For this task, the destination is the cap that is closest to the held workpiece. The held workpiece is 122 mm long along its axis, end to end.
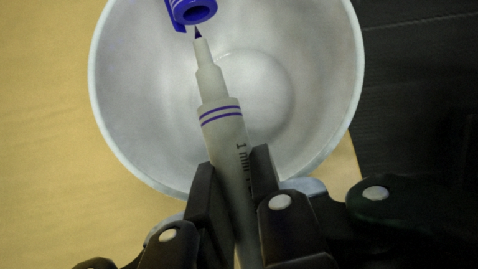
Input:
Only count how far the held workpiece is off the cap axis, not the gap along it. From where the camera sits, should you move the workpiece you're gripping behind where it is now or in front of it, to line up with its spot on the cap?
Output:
Behind
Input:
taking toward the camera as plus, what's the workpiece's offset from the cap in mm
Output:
+2 mm
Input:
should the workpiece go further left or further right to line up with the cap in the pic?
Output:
further right
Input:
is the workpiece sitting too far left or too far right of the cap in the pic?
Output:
too far left
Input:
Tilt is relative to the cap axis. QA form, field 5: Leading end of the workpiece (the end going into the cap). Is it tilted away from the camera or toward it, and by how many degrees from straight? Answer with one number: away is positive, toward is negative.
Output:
6°
